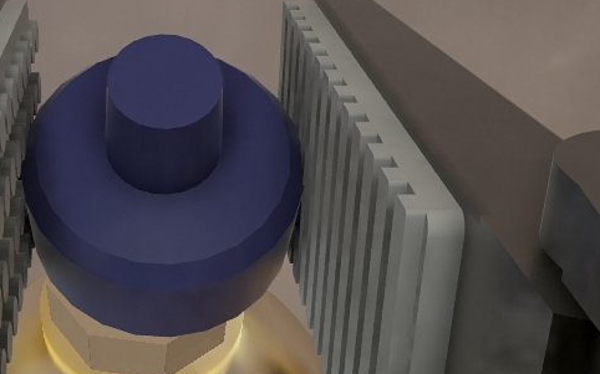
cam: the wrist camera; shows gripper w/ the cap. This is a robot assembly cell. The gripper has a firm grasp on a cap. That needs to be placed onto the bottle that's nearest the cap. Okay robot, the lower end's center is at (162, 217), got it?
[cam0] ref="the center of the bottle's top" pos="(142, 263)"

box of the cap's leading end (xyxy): [32, 110, 290, 337]
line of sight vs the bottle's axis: 36 degrees
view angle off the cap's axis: 29 degrees
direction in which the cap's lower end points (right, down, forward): [-0.01, 0.45, 0.90]
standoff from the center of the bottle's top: 7.3 mm
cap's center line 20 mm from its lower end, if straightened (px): (164, 63)
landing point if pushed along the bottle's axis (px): (161, 262)

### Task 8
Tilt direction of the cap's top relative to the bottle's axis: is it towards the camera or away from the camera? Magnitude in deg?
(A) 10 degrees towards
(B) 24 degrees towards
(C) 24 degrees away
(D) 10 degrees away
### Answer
A

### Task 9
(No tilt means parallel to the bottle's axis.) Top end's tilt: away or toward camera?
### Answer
toward

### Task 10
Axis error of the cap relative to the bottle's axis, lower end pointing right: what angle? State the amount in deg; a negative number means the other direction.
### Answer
0

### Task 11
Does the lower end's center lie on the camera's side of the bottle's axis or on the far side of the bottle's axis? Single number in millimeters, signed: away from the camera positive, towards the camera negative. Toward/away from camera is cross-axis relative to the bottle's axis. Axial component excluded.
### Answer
0.2
